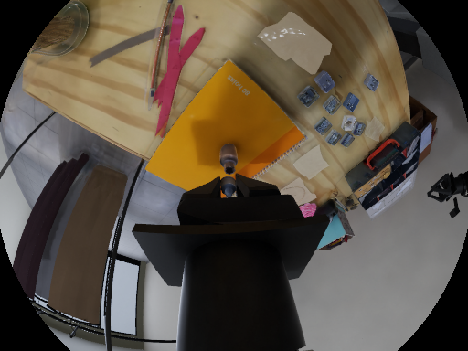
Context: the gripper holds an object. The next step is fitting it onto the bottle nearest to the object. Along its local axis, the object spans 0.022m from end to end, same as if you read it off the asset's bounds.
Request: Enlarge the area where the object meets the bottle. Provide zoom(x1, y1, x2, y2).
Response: zoom(170, 130, 270, 230)
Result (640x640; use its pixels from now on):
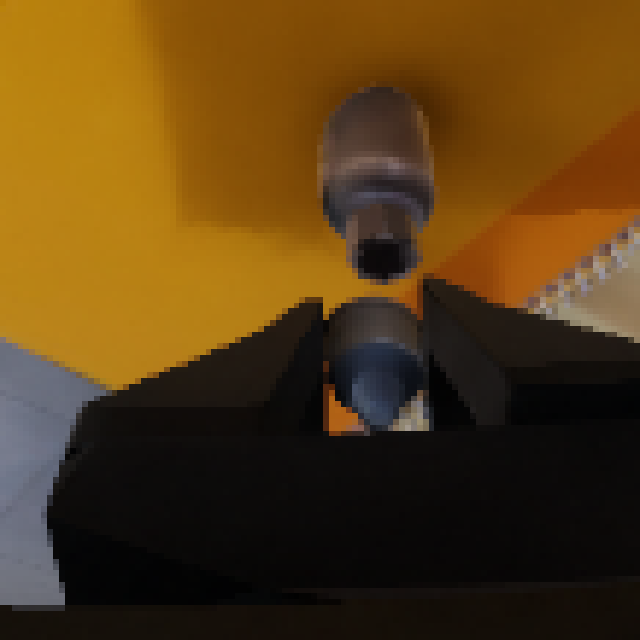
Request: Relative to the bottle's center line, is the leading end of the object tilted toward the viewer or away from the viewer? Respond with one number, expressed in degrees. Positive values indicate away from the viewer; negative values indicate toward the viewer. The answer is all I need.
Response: +12
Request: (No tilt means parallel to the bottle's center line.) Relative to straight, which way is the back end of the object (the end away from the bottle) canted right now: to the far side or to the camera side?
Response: Camera side
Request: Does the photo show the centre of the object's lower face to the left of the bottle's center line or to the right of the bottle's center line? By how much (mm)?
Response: 3.6 mm left
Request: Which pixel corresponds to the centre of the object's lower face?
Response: (371, 334)
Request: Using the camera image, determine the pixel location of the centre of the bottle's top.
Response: (384, 259)
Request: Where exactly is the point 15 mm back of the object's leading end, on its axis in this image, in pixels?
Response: (376, 390)
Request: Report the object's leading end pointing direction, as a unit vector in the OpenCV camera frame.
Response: [-0.08, -0.55, 0.83]
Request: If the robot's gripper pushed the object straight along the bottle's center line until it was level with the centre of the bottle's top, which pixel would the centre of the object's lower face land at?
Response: (365, 272)
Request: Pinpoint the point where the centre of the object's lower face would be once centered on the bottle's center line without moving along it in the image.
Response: (391, 321)
